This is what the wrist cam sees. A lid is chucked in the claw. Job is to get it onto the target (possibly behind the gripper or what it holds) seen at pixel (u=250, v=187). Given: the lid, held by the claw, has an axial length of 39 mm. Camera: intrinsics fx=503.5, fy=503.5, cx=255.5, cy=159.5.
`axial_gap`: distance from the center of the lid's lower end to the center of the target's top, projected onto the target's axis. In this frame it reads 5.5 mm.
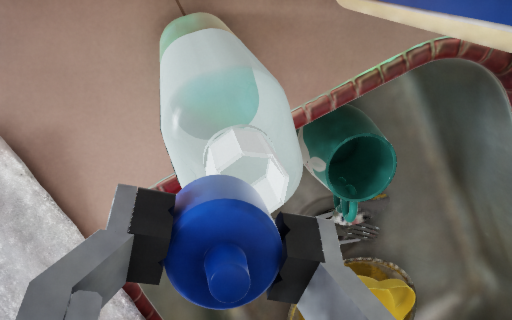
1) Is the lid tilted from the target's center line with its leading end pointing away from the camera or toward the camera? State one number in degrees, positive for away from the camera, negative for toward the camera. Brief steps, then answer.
Leading end at [217, 222]
30 mm back along its center line: [226, 268]
If it were straight, that would be at [231, 285]
The difference has a component of 16.2 px toward the camera
At about 3.6 px/mm, that's 16.2 / 3.6 = 4.5 mm
Its tail end leans asin(4.5 / 30) = 9° that way, so its leading end points away from the camera
Answer: +9
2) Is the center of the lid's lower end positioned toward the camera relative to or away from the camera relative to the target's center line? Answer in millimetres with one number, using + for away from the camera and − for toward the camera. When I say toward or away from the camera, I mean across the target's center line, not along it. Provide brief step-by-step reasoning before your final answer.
Leading end at [217, 222], target at [250, 187]
Gap along the axis ≈ 5.5 mm
Pushed straight on, it lands at [215, 213]
Its miss has a component of 14.4 px away from the camera
Scale that way ≈ 3.01 px/mm
Offset = 14.4 / 3.01 = 4.8 mm
Answer: +4.8
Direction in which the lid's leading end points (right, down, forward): [-0.14, -0.23, 0.96]
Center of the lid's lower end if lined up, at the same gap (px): [254, 195]
